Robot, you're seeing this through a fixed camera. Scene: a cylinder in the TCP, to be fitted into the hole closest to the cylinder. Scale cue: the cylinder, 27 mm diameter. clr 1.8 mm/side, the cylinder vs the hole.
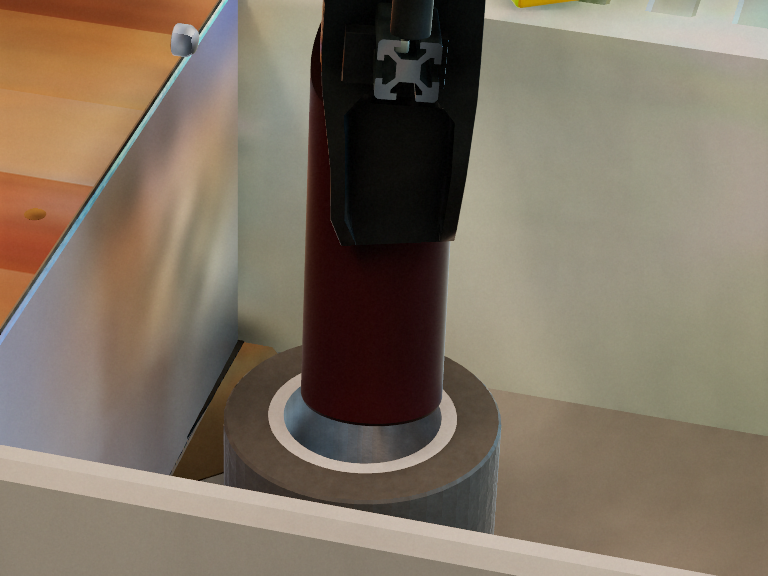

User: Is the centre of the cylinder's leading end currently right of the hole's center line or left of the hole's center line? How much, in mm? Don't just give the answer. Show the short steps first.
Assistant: Leading end at (371, 397), hole at (362, 415)
Gap along the axis ≈ 6.9 mm
Pushed straight in, it lands at (370, 426)
Its miss has a component of 8.0 px right
Scale that way ≈ 5.19 px/mm
Offset = 8.0 / 5.19 = 1.5 mm
Answer: 1.5 mm right
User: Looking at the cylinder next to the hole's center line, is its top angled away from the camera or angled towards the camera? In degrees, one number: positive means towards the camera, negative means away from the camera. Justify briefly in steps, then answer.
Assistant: If it were straight, the cylinder would be seen about 54° from end-on
It's seen about 65° from end-on
Its top leans 65 - 54 = 11° away from the camera, so its leading end points towards the camera
Answer: -11
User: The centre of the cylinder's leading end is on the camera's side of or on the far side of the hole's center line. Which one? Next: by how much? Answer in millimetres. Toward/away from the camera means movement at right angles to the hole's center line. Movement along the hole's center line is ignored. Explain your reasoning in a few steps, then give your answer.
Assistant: Leading end at (371, 397), hole at (362, 415)
Gap along the axis ≈ 6.9 mm
Pushed straight in, it lands at (370, 426)
Its miss has a component of 10.8 px towards the camera
Scale that way ≈ 3.09 px/mm
Offset = 10.8 / 3.09 = 3.5 mm
Answer: 3.5 mm to the camera's side
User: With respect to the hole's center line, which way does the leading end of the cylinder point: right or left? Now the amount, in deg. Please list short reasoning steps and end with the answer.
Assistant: Leading end at (371, 397)
30 mm back along its center line: (377, 251)
If it were straight, that would be at (375, 265)
The difference has a component of 0.9 px right
At about 5.39 px/mm, that's 0.9 / 5.39 = 0.2 mm
Its top leans asin(0.2 / 30) = 0° that way
Answer: 0°
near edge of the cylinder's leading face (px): (370, 427)
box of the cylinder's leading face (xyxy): [301, 368, 441, 427]
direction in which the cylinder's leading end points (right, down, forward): [-0.04, 0.92, 0.38]
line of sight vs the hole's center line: 54°
